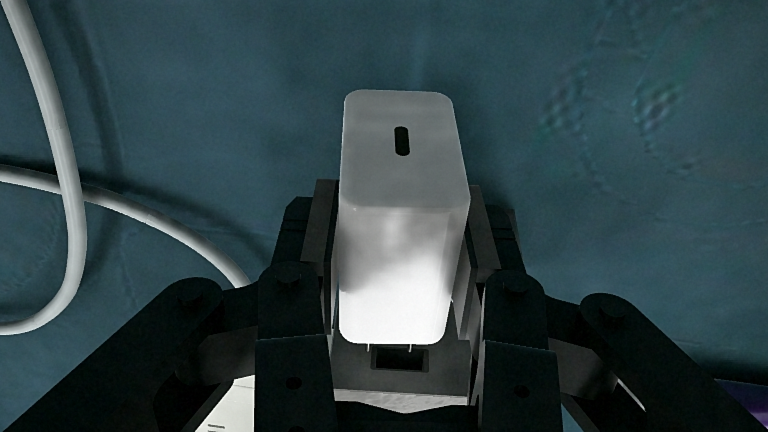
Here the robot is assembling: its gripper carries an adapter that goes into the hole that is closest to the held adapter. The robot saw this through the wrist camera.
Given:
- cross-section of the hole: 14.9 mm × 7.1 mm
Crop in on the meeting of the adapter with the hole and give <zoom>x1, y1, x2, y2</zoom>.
<zoom>300, 212, 520, 432</zoom>
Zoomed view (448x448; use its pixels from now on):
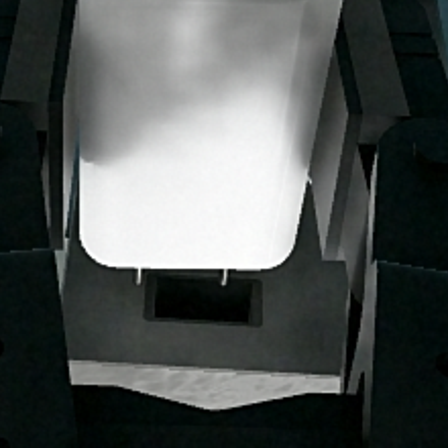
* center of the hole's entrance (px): (203, 299)
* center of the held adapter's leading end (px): (179, 268)
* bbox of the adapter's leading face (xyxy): [132, 250, 228, 287]
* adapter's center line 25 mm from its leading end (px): (189, 160)
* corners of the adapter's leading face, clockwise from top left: (132, 250), (225, 252), (228, 287), (132, 286)
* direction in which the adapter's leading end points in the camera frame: [-0.05, 0.74, 0.67]
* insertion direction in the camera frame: [-0.03, 0.74, 0.67]
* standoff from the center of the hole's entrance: 2 mm

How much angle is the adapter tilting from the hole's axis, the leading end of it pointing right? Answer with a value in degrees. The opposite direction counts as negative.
-1

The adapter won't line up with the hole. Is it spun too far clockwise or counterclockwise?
It's spun 4° too far counterclockwise.

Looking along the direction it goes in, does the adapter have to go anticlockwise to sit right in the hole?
No

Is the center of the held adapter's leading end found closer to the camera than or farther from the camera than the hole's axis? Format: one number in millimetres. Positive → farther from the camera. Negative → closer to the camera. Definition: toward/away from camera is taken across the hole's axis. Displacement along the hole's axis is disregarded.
4

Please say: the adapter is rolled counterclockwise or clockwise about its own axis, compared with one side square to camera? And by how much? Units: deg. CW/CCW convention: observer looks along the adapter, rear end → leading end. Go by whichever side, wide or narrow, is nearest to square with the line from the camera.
6° counterclockwise
